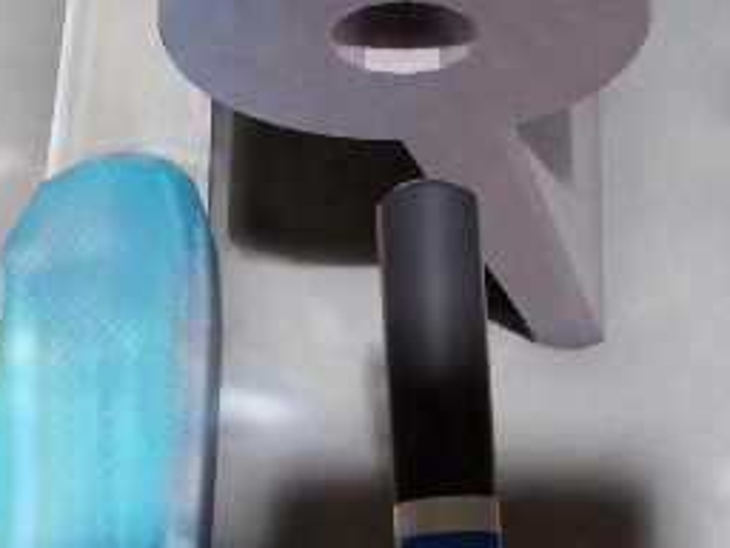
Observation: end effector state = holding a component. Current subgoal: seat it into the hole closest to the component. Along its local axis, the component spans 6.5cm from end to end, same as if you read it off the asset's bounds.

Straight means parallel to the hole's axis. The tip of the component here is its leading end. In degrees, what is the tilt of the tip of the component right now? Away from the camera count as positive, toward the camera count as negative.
-4°

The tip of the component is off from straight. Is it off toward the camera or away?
toward

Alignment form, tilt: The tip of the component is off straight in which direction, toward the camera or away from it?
The tip is off straight by 4° toward the camera.

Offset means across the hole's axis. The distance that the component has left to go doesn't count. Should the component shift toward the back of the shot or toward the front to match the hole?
Toward the front

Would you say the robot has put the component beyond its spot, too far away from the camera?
Yes

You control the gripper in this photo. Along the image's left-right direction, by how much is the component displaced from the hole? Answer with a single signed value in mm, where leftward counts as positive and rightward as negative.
-1.6 mm

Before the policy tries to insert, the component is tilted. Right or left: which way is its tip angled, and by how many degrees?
Left, 3 degrees

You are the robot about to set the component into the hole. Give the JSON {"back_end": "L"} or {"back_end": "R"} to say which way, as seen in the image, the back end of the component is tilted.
{"back_end": "R"}

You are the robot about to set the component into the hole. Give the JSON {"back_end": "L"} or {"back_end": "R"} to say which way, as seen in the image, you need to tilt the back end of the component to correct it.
{"back_end": "L"}
